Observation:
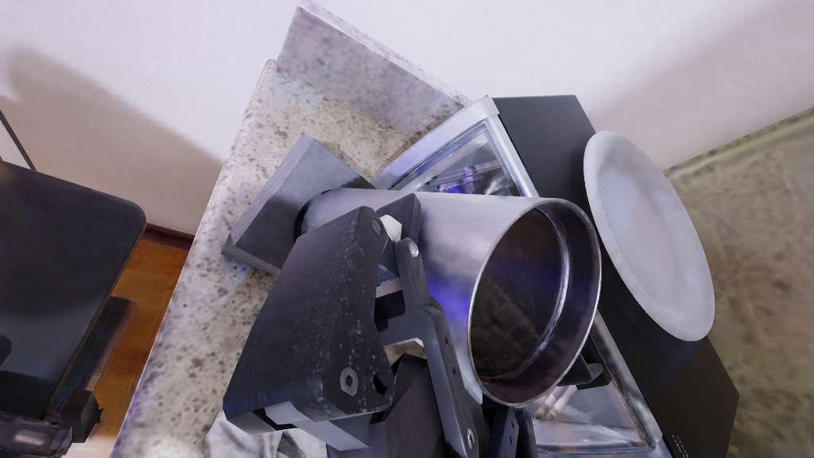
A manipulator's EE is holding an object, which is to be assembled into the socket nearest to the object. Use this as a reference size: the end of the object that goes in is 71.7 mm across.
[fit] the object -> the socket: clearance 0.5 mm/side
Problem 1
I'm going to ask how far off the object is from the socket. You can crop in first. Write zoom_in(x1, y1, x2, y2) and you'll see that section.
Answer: zoom_in(180, 38, 600, 458)
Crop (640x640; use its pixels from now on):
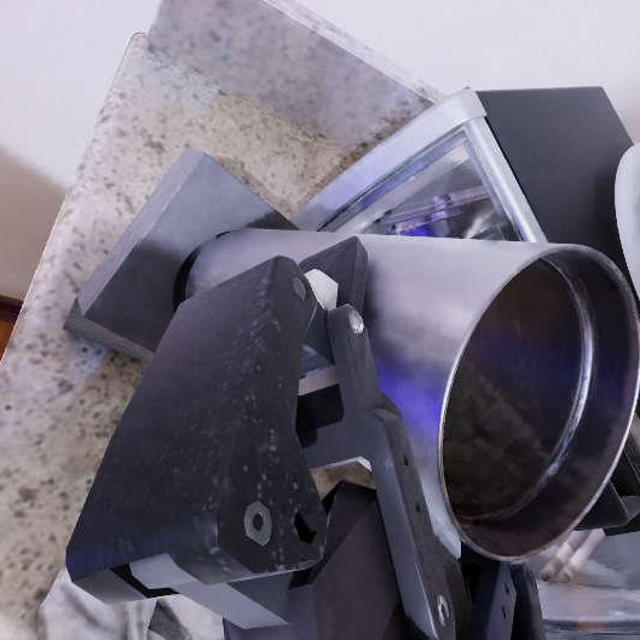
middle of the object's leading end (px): (249, 293)
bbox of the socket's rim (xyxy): [172, 230, 297, 355]
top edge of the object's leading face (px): (242, 228)
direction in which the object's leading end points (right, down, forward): [-0.55, -0.14, 0.82]
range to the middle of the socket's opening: 30.1 cm
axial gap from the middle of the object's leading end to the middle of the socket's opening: 10.9 mm
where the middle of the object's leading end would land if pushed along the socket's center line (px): (242, 288)
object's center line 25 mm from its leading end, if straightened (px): (266, 307)
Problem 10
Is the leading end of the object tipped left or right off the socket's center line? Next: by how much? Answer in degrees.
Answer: left, 3.7°
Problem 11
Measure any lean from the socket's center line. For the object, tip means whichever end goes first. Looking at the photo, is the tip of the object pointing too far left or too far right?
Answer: It's pointing too far left.
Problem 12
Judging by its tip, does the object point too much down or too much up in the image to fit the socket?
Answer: down
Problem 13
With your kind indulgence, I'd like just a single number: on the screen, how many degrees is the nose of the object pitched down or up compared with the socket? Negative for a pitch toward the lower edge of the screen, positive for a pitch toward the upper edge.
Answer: -7.0°
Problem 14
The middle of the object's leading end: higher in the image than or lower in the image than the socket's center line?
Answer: higher
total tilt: 7.9°
